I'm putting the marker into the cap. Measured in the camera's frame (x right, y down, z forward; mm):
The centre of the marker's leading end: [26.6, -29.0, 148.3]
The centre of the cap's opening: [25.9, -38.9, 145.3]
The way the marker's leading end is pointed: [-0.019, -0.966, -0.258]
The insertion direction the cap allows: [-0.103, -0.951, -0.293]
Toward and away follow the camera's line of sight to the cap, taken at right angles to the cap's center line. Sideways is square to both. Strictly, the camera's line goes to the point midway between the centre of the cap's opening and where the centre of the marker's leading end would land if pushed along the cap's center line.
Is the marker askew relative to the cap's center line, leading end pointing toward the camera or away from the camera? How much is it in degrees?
away, 3°

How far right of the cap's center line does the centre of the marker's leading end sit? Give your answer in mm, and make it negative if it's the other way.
-0.4

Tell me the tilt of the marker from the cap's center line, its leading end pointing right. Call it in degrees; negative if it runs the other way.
4
